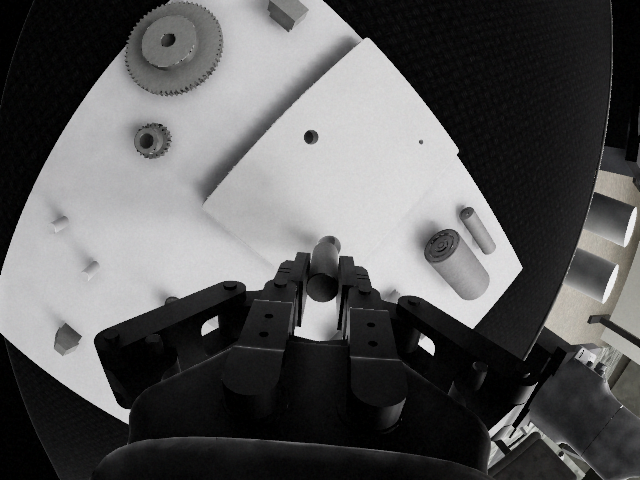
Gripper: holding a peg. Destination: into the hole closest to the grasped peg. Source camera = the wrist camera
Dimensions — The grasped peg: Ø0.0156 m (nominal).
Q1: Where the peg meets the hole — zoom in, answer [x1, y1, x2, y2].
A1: [270, 210, 370, 310]
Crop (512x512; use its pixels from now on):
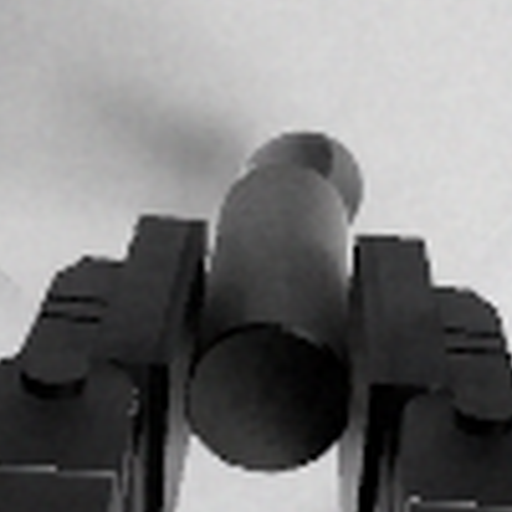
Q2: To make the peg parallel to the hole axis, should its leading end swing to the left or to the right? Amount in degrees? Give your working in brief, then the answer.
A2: Leading end at (283, 223)
30 mm back along its center line: (274, 320)
If it were straight, that would be at (357, 322)
The difference has a component of 79.9 px to the left
At about 9.38 px/mm, that's 79.9 / 9.38 = 8.5 mm
Its back end leans asin(8.5 / 30) = 16° that way, so its leading end points to the right
Answer: 16 degrees left
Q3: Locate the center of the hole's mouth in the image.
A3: (299, 194)
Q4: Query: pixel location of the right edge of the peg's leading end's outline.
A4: (348, 224)
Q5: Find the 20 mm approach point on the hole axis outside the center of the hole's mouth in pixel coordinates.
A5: (344, 250)
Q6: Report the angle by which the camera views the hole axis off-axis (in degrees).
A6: 25
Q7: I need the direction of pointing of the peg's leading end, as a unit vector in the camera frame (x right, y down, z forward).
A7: [0.05, -0.29, 0.96]
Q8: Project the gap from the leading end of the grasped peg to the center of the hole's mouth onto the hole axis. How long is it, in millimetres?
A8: 10.9 mm
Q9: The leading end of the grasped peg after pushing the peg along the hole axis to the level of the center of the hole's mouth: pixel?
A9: (261, 193)
